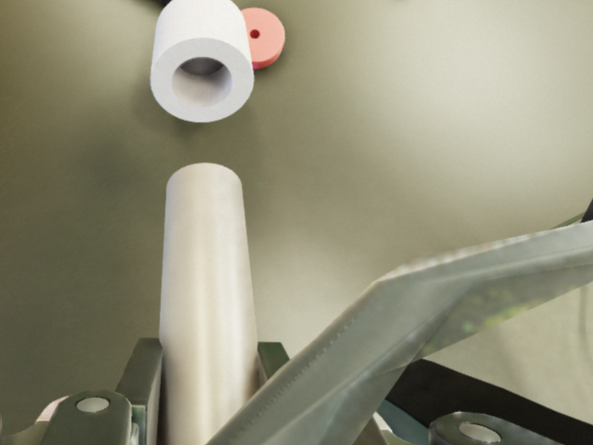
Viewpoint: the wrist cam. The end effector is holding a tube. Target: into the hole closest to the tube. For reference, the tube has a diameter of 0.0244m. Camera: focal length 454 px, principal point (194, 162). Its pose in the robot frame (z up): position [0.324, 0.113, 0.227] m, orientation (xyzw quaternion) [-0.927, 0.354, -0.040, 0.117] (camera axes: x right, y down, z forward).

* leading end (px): (204, 188)
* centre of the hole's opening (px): (201, 83)
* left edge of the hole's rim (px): (171, 84)
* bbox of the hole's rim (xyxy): [171, 56, 232, 107]
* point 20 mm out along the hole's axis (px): (202, 111)
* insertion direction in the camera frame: [0.00, -0.71, 0.71]
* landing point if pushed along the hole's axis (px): (201, 66)
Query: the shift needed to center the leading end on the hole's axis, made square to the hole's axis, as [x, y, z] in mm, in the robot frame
[-2.8, -3.6, -7.7]
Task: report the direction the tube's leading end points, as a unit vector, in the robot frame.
[0.57, 0.65, -0.49]
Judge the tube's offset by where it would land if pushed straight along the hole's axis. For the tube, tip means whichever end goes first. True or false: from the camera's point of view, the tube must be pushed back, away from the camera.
True
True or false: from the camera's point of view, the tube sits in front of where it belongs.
True
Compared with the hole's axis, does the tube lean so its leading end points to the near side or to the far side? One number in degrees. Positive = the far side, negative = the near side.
-1
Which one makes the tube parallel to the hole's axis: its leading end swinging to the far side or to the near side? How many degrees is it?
far side, 1°
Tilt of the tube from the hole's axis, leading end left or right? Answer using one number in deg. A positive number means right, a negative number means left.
0
